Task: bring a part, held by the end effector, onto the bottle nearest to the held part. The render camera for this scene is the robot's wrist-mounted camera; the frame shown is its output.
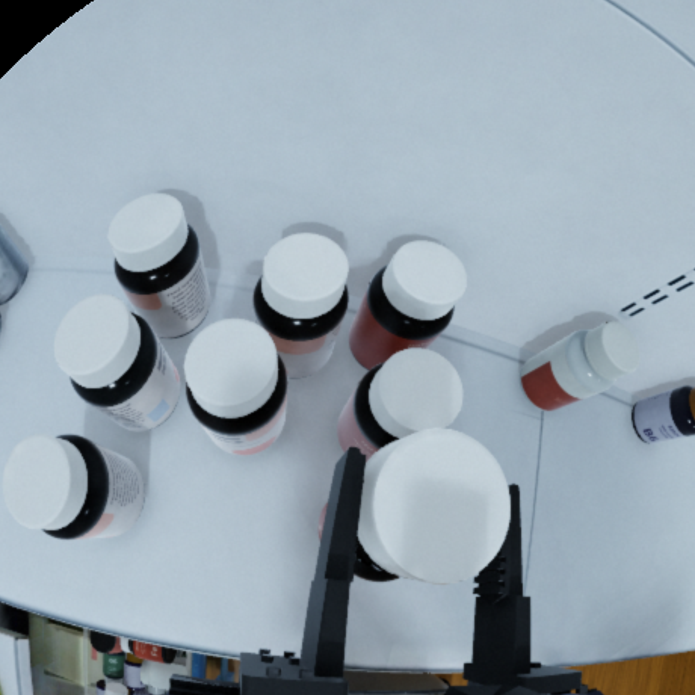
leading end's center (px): (421, 507)
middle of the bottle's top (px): (396, 530)
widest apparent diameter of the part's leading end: 142 px
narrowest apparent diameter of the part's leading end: 129 px
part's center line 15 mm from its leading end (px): (442, 506)
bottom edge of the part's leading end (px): (421, 579)
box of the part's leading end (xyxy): [351, 437, 481, 579]
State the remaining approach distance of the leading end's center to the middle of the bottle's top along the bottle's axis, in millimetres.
Can't tell exactly from this far: probably 58 to 79 mm. A closer look would settle it.
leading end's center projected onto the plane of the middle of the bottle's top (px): (377, 512)
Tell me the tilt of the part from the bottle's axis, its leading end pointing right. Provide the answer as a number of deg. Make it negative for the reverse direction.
-5.1
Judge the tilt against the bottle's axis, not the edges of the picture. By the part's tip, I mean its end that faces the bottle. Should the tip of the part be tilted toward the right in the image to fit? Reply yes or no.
yes
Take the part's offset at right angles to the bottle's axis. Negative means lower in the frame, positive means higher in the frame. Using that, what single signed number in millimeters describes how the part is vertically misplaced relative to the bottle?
+8.6 mm
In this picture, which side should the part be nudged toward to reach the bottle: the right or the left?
It should be nudged toward the right.
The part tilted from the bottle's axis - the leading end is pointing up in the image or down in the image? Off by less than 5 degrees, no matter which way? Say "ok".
ok
